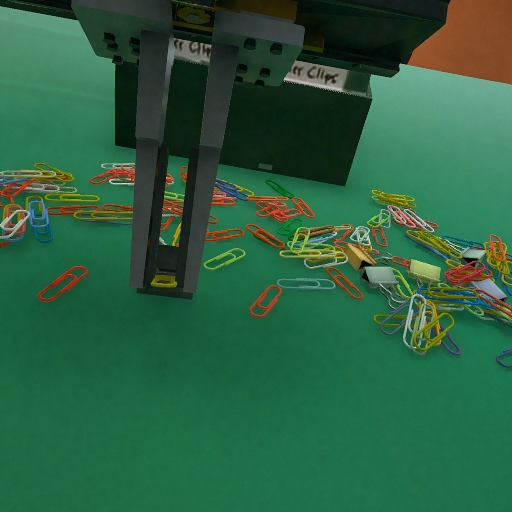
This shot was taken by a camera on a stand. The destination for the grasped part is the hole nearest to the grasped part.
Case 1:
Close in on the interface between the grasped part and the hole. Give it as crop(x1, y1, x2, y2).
crop(110, 240, 210, 340)
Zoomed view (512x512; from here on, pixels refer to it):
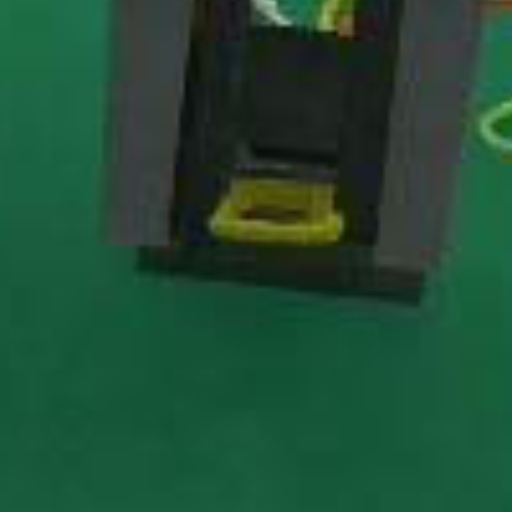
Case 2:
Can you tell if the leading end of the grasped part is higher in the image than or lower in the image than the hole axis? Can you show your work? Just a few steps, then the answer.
Leading end at (291, 188), hole at (303, 161)
Gap along the axis ≈ 2.1 mm
Pushed straight in, it lands at (292, 187)
Its miss has a component of 25.9 px down in the image
Scale that way ≈ 13.78 px/mm
Offset = 25.9 / 13.78 = 1.9 mm
So: Lower
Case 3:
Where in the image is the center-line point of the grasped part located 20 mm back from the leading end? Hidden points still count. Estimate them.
(275, 213)
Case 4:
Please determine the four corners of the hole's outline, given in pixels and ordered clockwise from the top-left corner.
(239, 141), (369, 157), (366, 181), (236, 165)
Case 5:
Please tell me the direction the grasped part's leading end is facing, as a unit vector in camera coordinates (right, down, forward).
[-0.14, -0.03, 0.99]
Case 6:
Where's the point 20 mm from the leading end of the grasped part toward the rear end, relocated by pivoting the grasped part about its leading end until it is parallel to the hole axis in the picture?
(276, 207)
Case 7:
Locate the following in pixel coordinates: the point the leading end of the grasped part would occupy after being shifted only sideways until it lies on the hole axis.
(302, 162)
